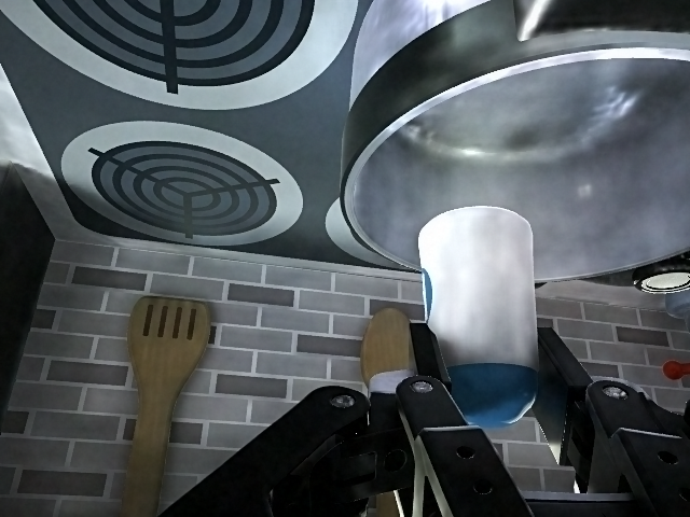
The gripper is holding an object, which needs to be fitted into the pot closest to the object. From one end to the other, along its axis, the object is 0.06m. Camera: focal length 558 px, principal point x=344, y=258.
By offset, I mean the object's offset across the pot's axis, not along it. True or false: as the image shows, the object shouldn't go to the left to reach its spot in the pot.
True
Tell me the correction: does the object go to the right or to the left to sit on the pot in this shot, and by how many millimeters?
To the right, 23.0 millimeters
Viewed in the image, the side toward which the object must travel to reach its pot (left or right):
Right
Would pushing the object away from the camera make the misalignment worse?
Yes
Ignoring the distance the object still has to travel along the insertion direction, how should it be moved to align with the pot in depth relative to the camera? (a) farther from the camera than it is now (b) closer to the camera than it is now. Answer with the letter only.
b
